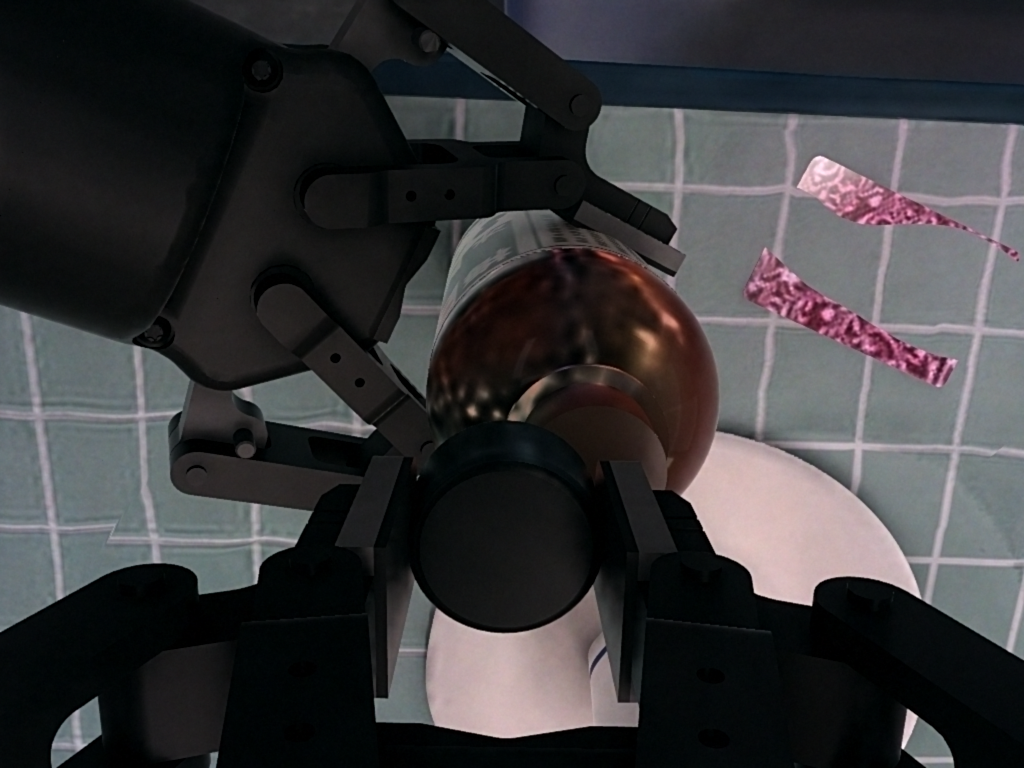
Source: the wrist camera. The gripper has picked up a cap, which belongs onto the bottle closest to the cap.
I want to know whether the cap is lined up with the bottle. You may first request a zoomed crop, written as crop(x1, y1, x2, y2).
crop(210, 170, 750, 710)
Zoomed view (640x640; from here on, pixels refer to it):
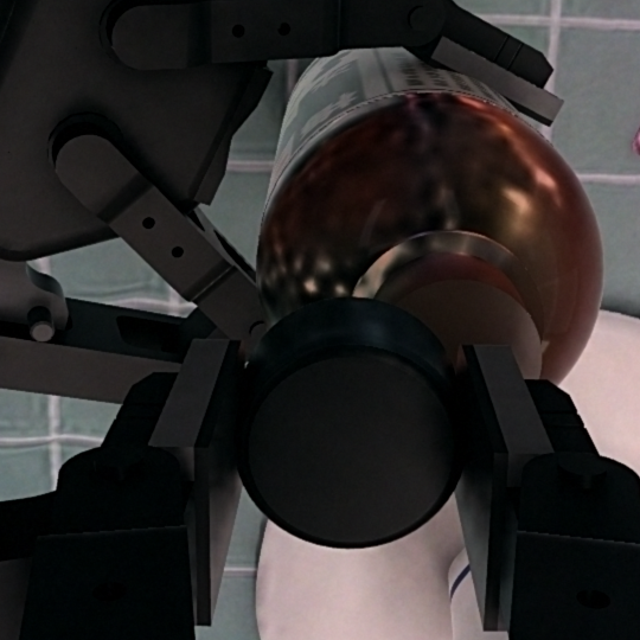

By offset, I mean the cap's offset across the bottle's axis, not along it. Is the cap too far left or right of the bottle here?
left

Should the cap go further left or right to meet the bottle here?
right

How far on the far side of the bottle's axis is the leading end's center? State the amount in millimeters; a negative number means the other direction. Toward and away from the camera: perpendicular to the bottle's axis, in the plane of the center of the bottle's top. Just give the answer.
1.0

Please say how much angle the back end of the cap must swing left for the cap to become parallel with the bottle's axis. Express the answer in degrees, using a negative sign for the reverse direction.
-1

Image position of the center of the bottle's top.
x=455, y=362

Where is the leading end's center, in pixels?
x=349, y=397

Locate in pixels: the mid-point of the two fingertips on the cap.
x=350, y=425

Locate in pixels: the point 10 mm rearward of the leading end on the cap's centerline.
x=350, y=429

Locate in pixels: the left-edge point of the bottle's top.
x=369, y=376

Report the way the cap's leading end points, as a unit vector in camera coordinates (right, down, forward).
[-0.01, -0.30, 0.96]

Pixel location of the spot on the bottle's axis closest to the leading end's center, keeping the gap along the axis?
x=459, y=372

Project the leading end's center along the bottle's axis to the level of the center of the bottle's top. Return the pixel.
x=349, y=386
